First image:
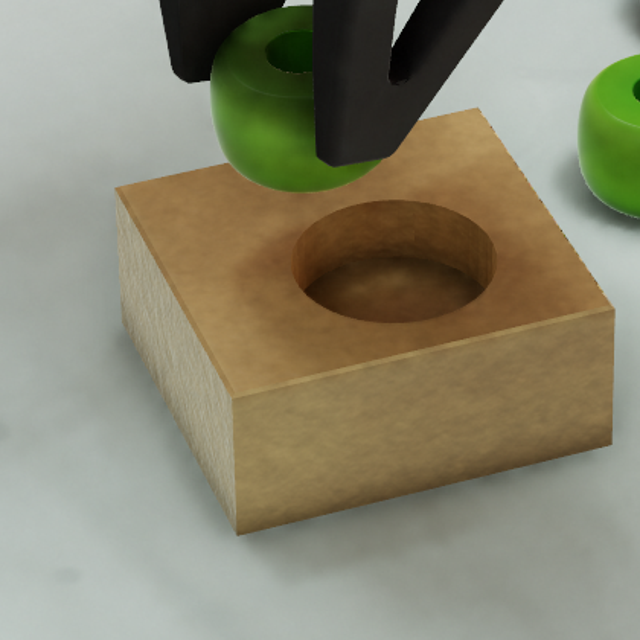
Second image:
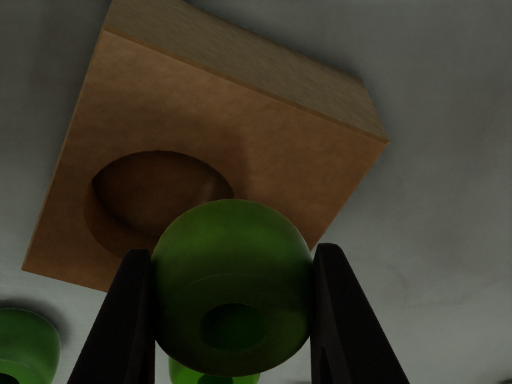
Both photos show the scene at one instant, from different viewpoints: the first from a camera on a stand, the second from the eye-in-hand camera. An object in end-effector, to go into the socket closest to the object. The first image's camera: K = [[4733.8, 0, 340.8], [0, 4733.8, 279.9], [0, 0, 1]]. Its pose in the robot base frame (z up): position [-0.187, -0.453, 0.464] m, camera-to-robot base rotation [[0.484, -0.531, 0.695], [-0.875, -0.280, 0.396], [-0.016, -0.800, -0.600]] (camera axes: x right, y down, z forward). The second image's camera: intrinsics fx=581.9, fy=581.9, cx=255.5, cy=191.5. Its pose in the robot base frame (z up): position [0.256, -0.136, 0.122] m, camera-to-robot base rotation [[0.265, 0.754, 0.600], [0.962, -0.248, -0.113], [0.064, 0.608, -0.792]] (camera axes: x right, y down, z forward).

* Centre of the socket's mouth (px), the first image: (393, 260)
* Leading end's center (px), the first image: (308, 145)
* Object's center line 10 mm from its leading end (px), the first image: (304, 94)
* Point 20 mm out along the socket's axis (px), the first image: (392, 154)
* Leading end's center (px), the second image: (231, 253)
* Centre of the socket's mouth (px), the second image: (161, 214)
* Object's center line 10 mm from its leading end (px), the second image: (232, 291)
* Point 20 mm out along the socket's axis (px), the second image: (154, 284)
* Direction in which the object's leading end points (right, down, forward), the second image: [-0.05, -0.55, 0.84]
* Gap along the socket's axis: 17.0 mm
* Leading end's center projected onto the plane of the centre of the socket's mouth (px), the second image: (228, 196)
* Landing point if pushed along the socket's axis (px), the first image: (310, 234)
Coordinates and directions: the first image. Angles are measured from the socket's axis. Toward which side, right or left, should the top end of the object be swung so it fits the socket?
right
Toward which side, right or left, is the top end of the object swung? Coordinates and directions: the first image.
left
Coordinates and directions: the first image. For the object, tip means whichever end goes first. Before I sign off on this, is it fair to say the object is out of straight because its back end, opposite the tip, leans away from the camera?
No
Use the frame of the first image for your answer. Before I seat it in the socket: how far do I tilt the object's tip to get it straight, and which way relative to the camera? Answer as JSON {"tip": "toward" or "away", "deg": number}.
{"tip": "toward", "deg": 4}
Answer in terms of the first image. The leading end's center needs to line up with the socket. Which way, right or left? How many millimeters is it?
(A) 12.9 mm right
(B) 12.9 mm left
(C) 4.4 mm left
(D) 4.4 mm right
A
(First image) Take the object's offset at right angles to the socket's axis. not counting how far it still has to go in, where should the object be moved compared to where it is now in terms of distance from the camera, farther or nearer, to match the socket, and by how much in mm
nearer, 7.1 mm
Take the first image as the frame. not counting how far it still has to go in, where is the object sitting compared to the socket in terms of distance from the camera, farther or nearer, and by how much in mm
farther, 7.1 mm
